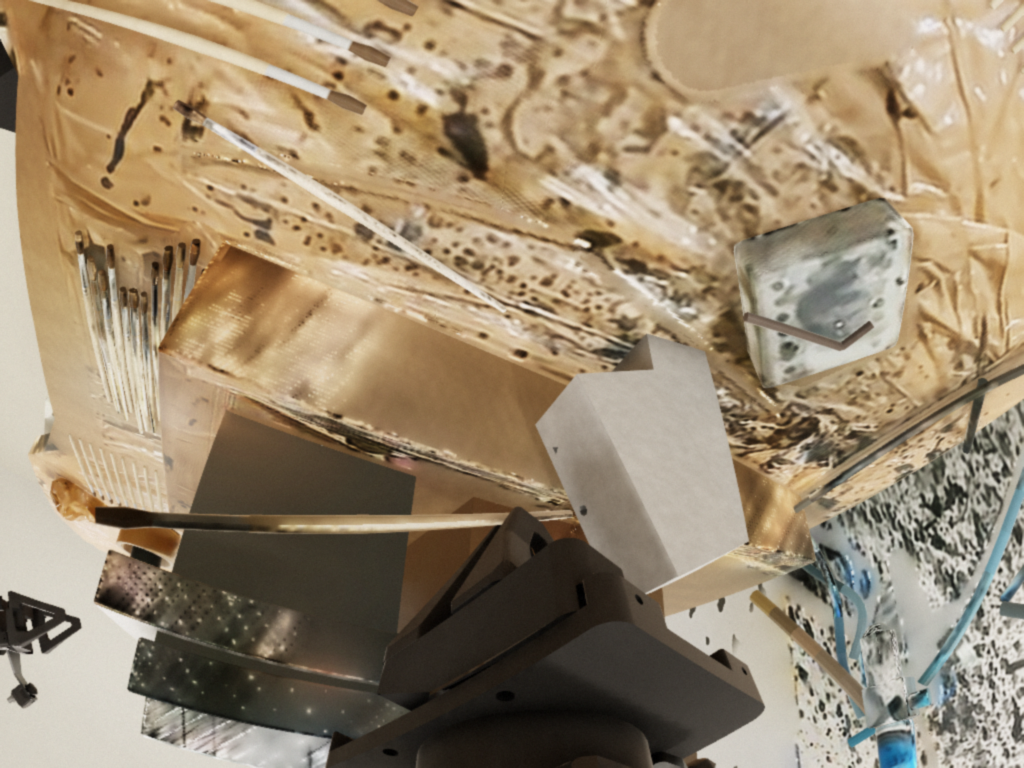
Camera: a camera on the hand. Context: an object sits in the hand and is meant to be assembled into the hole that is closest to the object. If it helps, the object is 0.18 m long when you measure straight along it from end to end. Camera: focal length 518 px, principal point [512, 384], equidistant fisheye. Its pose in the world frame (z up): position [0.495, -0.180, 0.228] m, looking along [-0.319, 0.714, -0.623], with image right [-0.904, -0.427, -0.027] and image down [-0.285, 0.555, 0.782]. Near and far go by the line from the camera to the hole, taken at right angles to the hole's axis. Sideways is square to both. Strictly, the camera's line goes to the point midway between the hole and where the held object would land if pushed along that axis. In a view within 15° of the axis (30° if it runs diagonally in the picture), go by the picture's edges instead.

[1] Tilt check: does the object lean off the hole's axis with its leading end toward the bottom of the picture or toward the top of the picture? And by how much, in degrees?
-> 6 degrees down

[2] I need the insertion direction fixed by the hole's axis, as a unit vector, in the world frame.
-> [-0.92, 0.00, -0.40]

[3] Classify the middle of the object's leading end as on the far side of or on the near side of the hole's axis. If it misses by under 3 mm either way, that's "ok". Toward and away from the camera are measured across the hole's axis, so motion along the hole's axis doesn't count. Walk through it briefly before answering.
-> Leading end at [571, 513], hole at [583, 510]
Gap along the axis ≈ 7.3 mm
Pushed straight in, it lands at [583, 510]
Its miss has a component of 0.6 px to the near side
Scale that way ≈ 1.4 px/mm
Offset = 0.6 / 1.4 = 0.4 mm
So: ok

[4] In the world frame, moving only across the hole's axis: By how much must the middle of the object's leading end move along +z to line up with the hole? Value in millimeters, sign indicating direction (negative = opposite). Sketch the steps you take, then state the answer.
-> Move toward the bottom of the picture ≈ -0.2 mm, along [-0.39, 0.23, 0.89]
Move to the far side ≈ 0.4 mm, along [0.09, 0.97, -0.21]
z: -0.2 × 0.89 + 0.4 × -0.21 = -0.3 mm
So: -0.3

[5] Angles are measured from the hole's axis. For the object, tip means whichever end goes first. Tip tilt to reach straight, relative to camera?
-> 14° toward the camera.

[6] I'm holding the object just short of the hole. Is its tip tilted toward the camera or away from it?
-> Away from the camera.

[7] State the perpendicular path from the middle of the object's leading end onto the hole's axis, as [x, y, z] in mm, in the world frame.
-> [0.1, 0.4, -0.2]

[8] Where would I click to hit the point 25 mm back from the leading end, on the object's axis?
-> [532, 516]

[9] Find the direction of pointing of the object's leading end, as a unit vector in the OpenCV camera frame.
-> [0.71, 0.13, 0.69]

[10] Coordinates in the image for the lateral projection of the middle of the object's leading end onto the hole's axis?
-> [570, 513]
